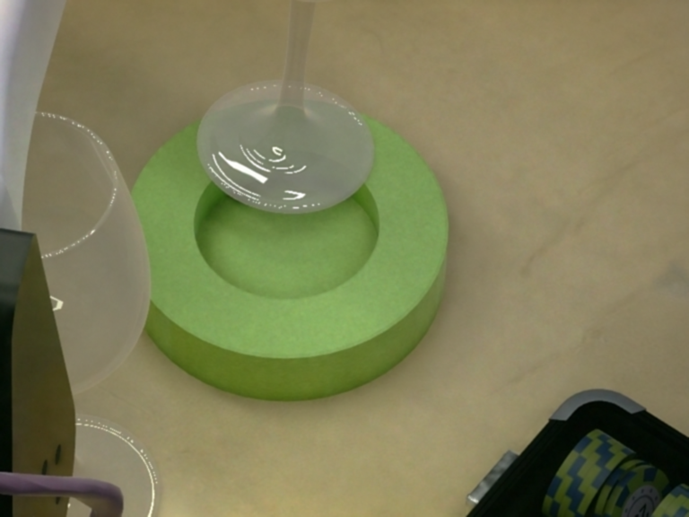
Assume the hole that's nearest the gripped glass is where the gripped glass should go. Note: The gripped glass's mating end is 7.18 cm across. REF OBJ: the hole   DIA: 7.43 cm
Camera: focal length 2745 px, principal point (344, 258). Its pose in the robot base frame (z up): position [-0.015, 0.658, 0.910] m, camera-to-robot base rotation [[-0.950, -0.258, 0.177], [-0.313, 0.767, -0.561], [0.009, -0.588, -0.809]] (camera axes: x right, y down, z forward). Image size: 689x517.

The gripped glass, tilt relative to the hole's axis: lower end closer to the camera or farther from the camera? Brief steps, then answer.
If it were straight, the gripped glass would be seen about 38° from end-on
It's seen about 43° from end-on
Its back end leans 43 - 38 = 5° farther from the camera, so its lower end points closer to the camera
Answer: closer

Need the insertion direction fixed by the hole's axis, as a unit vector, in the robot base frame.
[0.00, 0.00, -1.00]

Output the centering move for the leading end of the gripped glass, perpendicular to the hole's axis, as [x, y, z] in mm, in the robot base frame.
[-11.3, 31.5, 0.0]

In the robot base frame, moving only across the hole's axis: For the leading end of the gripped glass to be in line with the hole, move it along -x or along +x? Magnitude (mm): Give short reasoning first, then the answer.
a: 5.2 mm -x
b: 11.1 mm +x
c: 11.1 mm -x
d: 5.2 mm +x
Move right ≈ 0.1 mm, along [-0.94, -0.33, 0.00]
Move farther from the camera ≈ -33.4 mm, along [0.33, -0.94, 0.00]
x: 0.1 × -0.94 + -33.4 × 0.33 = -11.1 mm
Answer: c

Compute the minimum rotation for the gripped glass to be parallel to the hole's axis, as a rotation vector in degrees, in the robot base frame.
[-6, 3, 0]

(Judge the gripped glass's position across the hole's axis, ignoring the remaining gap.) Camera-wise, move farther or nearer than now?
Nearer

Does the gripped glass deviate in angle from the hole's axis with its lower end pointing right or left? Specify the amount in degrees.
5° left

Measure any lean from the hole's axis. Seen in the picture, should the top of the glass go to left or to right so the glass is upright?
left

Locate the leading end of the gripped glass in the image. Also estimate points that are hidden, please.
(285, 149)

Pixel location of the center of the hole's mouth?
(286, 223)

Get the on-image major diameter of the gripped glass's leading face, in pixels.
177

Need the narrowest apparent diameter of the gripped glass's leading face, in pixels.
128

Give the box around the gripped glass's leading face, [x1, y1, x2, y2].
[197, 85, 373, 215]

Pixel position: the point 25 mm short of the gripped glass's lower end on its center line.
(290, 106)

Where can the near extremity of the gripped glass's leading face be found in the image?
(287, 215)

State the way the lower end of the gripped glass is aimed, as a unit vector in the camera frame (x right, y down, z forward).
[-0.10, 0.65, 0.75]

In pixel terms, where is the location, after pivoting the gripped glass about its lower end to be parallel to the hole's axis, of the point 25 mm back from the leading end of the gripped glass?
(284, 110)

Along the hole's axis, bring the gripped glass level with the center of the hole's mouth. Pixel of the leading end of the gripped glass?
(285, 157)
